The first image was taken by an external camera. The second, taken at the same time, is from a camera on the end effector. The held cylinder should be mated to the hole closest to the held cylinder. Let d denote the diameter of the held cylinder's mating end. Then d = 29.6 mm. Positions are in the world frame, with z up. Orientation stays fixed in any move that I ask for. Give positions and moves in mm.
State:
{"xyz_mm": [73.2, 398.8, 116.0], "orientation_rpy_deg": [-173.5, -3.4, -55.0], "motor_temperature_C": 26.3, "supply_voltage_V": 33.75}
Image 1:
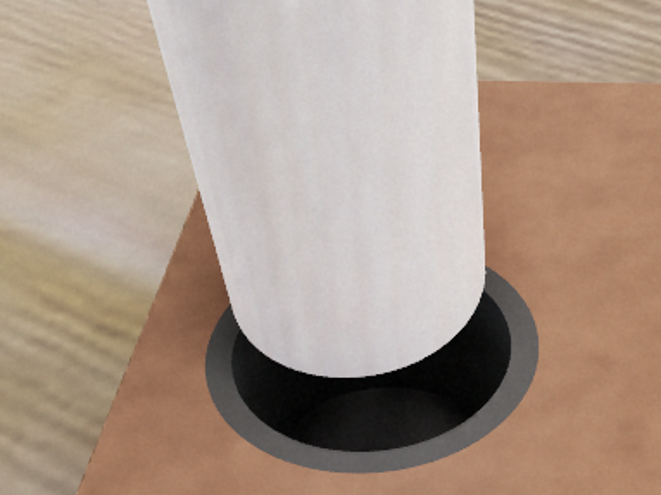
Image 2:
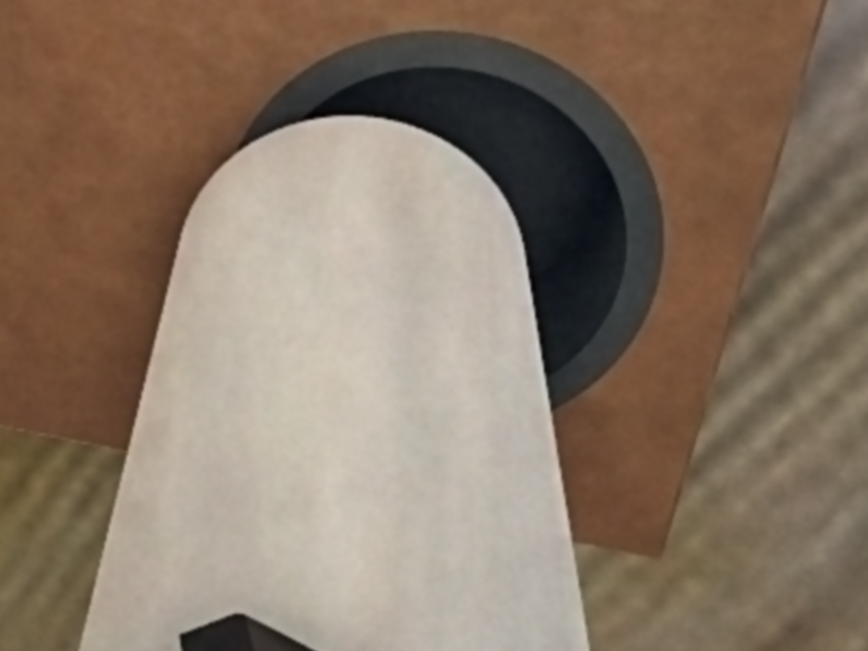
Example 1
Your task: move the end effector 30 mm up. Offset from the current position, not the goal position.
[0.0, 0.0, 30.0]
